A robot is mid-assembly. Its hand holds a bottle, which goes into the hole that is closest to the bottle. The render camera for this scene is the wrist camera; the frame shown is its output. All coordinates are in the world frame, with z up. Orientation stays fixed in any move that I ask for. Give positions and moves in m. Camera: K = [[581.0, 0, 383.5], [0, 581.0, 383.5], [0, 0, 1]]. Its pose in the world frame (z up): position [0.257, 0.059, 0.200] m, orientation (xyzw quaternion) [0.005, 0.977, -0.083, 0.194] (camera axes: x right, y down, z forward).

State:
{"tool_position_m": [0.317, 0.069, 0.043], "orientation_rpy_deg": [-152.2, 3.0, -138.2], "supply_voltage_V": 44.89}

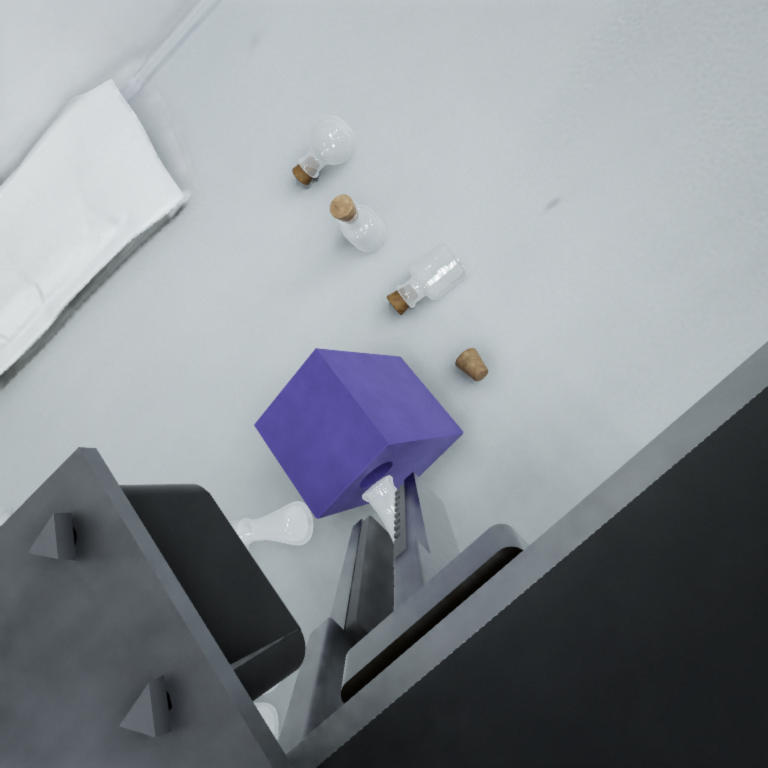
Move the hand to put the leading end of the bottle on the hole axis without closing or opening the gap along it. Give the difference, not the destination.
[-0.001, 0.000, -0.004]
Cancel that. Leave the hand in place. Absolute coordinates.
[0.317, 0.069, 0.043]
